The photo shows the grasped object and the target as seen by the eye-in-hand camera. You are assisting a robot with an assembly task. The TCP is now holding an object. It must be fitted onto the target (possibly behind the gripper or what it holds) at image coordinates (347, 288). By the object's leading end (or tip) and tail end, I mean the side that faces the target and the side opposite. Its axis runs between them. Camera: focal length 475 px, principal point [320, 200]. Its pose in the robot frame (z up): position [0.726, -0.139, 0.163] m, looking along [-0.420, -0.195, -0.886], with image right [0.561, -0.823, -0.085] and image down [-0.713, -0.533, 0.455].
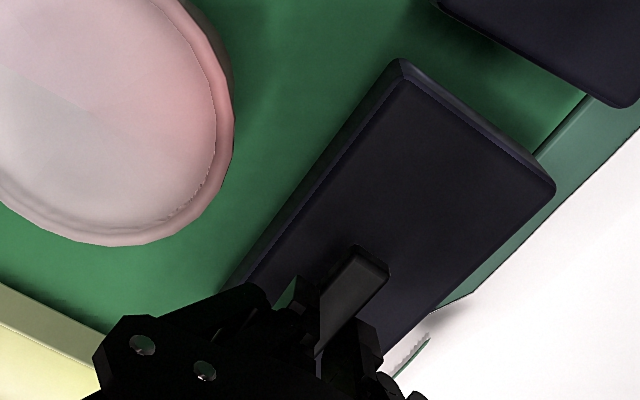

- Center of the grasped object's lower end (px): [321, 309]
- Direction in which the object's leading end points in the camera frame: [0.08, -0.40, 0.91]
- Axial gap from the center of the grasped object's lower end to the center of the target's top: 17.1 mm
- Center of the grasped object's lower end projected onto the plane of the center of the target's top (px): [325, 277]
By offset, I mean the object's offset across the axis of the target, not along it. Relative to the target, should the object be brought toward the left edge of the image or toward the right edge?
It should be brought toward the right edge.
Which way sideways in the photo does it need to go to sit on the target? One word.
right
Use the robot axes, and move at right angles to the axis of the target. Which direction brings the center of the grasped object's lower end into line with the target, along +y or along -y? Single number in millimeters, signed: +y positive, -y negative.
-8.9
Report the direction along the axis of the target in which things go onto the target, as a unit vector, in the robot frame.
[0.00, 0.00, -1.00]
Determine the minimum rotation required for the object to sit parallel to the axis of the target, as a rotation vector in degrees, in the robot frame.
[2, -3, 0]
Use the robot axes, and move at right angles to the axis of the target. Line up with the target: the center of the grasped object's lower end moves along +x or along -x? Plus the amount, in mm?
+x, 0.8 mm
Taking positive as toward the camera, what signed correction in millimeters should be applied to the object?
-3.9 mm
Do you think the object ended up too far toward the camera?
Yes
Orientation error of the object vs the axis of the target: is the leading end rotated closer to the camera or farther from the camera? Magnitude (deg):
Farther, 4°
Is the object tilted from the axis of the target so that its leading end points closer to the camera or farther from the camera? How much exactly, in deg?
Farther, 4°
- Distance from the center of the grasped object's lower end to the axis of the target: 9.0 mm
